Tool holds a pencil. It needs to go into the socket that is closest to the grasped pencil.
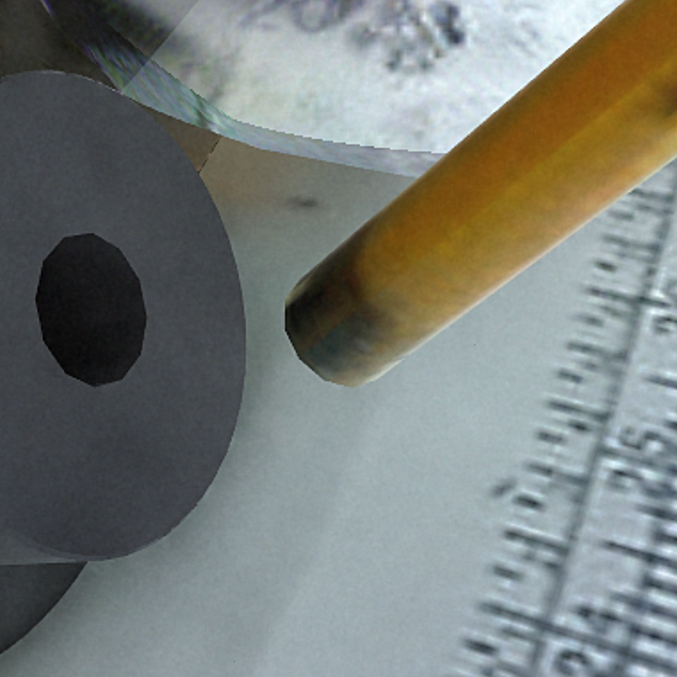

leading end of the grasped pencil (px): (331, 334)
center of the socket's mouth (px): (93, 309)
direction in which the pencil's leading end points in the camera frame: [-0.45, 0.45, 0.77]
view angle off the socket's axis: 46°
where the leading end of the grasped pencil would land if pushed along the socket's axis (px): (146, 363)

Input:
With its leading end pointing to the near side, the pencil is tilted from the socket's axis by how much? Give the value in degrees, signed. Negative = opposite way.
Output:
-18

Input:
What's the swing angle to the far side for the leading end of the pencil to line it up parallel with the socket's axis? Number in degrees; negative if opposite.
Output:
-18

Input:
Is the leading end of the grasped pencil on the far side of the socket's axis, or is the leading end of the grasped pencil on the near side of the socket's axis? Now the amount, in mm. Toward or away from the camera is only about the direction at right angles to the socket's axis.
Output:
far side, 6.4 mm

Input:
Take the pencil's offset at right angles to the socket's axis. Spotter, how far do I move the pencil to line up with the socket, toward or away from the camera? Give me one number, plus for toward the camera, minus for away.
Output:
+6.4 mm
